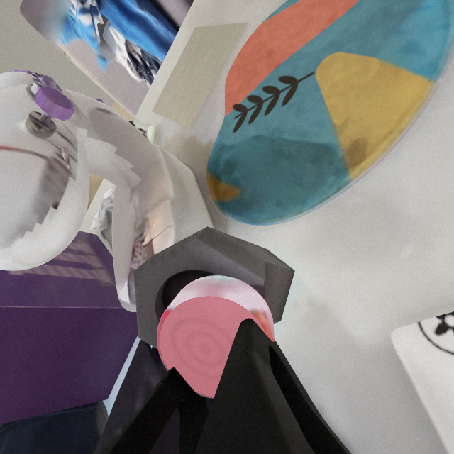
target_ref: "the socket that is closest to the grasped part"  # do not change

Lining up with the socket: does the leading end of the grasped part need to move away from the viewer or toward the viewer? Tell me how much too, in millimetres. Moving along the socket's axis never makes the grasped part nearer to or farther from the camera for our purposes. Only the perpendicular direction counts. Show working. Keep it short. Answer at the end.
Leading end at x=221, y=323, socket at x=197, y=311
Gap along the axis ≈ 19.4 mm
Pushed straight in, it lands at x=226, y=301
Its miss has a component of 19.1 px toward the viewer
Scale that way ≈ 1.66 px/mm
Offset = 19.1 / 1.66 = 11.5 mm
Answer: Away, 11.5 mm
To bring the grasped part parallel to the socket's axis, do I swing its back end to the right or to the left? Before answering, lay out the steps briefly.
Leading end at x=221, y=323
10 mm back along its center line: x=216, y=336
If it were straight, that would be at x=217, y=337
The difference has a component of 0.9 px to the left
At about 2.41 px/mm, that's 0.9 / 2.41 = 0.4 mm
Its back end leans asin(0.4 / 10) = 2° that way, so its leading end points to the right
Answer: Right
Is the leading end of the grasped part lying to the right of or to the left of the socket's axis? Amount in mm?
Right, 12.9 mm
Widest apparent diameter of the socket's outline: 88 px
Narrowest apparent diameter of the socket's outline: 77 px
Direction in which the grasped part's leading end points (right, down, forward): [0.15, -0.18, 0.97]
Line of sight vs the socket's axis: 34°
